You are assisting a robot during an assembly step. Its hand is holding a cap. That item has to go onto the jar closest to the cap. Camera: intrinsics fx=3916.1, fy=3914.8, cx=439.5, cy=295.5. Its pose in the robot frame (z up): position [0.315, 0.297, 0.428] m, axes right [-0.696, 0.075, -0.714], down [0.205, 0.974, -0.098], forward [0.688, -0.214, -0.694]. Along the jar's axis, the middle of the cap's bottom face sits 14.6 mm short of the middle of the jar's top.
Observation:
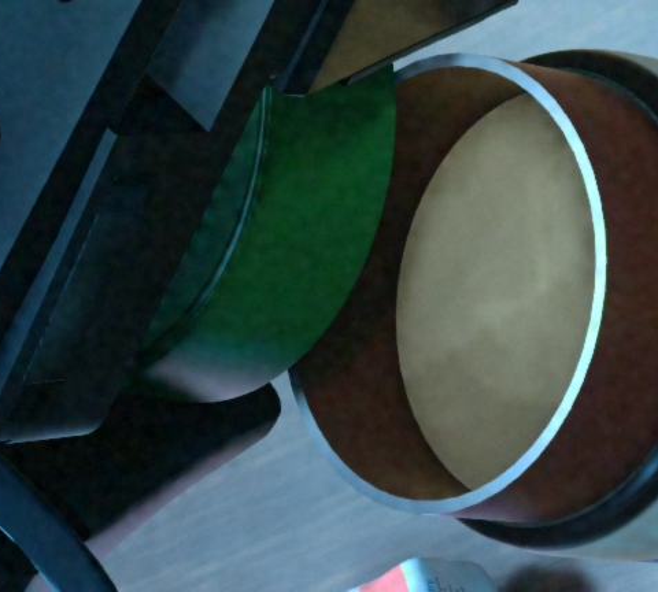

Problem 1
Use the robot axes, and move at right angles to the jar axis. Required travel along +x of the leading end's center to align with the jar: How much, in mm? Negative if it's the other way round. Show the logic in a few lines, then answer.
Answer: Move toward the bottom of the picture ≈ 13.2 mm, along [0.32, 0.95, 0.00]
Move to the far side ≈ -29.0 mm, along [0.95, -0.32, 0.00]
x: 13.2 × 0.32 + -29.0 × 0.95 = -23.3 mm
Answer: -23.3
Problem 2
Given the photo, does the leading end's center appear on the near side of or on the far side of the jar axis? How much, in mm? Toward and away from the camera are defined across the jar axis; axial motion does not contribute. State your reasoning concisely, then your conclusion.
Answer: Leading end at [219, 144], jar at [436, 282]
Gap along the axis ≈ 14.6 mm
Pushed straight on, it lands at [302, 158]
Its miss has a component of 151.5 px to the far side
Scale that way ≈ 5.23 px/mm
Offset = 151.5 / 5.23 = 29.0 mm
Answer: 29.0 mm to the far side
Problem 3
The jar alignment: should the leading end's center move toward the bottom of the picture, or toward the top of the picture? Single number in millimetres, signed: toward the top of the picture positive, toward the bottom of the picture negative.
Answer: -13.2
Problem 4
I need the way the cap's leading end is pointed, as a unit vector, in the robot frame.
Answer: [-0.01, 0.00, -1.00]
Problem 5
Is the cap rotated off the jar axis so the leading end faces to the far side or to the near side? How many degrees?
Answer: 0 degrees
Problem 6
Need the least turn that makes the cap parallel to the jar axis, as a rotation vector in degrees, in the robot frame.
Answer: [0, 0, 0]
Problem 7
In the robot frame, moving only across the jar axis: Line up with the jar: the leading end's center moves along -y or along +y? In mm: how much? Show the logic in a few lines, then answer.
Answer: Move toward the bottom of the picture ≈ 13.2 mm, along [0.32, 0.95, 0.00]
Move to the far side ≈ -29.0 mm, along [0.95, -0.32, 0.00]
y: 13.2 × 0.95 + -29.0 × -0.32 = 21.8 mm
Answer: 21.8 mm +y
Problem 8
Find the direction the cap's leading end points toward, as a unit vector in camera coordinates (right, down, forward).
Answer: [0.72, 0.10, 0.69]
